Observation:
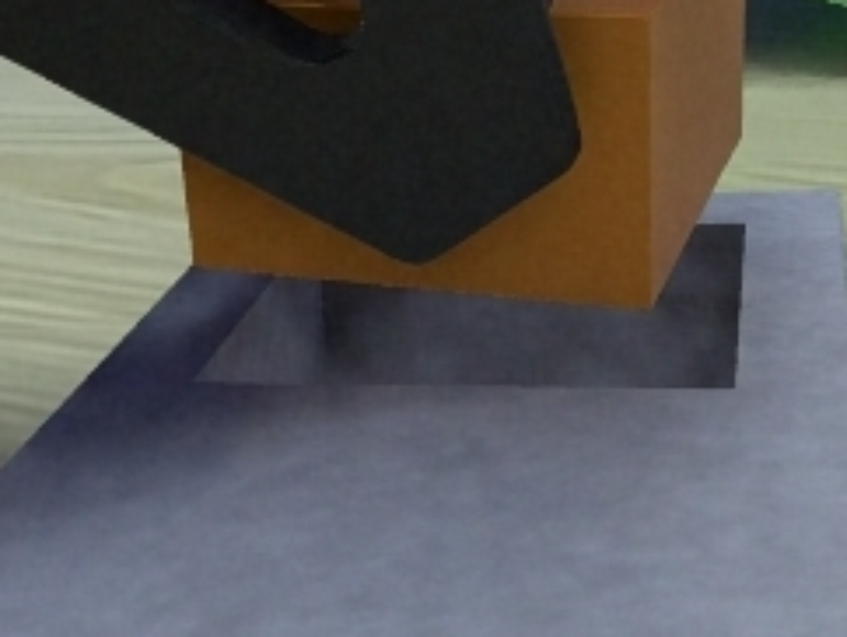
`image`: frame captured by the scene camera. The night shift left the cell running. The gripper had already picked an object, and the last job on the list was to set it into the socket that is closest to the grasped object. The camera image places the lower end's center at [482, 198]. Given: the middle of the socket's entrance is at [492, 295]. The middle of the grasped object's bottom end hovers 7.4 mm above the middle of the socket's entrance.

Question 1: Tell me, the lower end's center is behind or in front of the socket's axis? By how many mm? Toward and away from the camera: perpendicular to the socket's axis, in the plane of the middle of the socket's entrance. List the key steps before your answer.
Lower end at [482, 198], socket at [492, 295]
Gap along the axis ≈ 7.4 mm
Pushed straight in, it lands at [487, 294]
Its miss has a component of 2.1 px away from the viewer
Scale that way ≈ 4.4 px/mm
Offset = 2.1 / 4.4 = 0.5 mm
=> Behind, 0.5 mm
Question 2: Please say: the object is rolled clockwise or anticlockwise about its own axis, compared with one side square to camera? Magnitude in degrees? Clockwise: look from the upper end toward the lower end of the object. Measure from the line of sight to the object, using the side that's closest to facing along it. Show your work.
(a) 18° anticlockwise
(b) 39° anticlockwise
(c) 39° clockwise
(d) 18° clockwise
Across its lower end, its midline runs from [281, 183] to [701, 214]
Square to the camera, that would run from [264, 209] to [704, 187]
So it's rolled about 18° clockwise
=> d
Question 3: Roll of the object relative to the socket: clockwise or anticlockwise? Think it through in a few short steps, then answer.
Across its lower end, its midline runs from [281, 183] to [701, 214]
Matched to the socket, that would run from [270, 195] to [705, 200]
So it's rolled about 9° clockwise
=> Clockwise
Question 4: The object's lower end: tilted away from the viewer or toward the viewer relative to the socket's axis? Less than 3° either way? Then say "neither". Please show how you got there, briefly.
Lower end at [482, 198]
10 mm back along its center line: [475, 67]
If it were straight, that would be at [474, 63]
The difference has a component of 3.2 px toward the viewer
At about 2.93 px/mm, that's 3.2 / 2.93 = 1.1 mm
Its upper end leans asin(1.1 / 10) = 6° that way, so its lower end points away from the viewer
=> Away
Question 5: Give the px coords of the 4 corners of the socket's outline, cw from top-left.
[314, 227], [745, 223], [735, 389], [192, 382]
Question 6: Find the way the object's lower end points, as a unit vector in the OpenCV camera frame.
[0.08, 0.91, 0.41]
